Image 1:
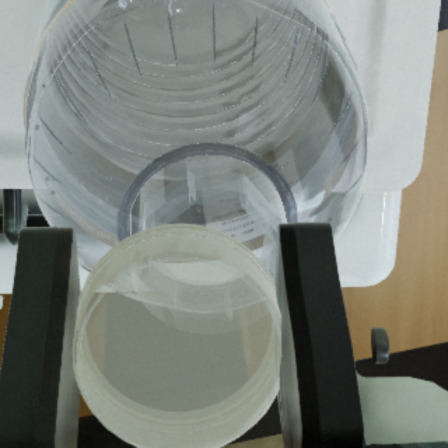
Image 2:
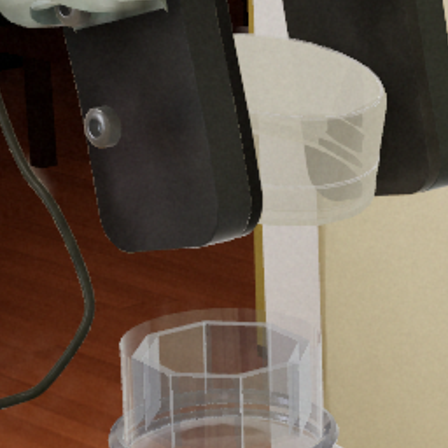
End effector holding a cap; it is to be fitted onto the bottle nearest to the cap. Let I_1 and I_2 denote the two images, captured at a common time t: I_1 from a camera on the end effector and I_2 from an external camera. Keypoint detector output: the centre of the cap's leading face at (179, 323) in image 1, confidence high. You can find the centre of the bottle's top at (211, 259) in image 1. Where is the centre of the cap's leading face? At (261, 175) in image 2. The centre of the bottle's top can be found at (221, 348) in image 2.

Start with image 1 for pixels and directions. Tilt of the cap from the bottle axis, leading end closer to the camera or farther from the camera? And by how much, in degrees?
13° farther
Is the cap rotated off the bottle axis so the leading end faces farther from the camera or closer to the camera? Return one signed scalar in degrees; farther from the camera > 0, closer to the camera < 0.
13
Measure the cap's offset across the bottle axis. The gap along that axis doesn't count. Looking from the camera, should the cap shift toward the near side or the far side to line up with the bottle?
Far side
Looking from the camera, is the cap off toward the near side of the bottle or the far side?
Near side
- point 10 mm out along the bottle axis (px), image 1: (215, 293)
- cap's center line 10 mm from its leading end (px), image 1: (180, 348)
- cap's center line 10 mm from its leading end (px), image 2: (273, 99)
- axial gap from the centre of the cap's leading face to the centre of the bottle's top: 21.3 mm
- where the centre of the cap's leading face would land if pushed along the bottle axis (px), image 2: (266, 342)
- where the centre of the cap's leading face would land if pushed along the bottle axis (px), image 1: (175, 248)
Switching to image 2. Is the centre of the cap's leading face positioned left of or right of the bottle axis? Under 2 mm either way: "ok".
right
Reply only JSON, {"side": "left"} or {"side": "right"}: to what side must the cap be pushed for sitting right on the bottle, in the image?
{"side": "left"}
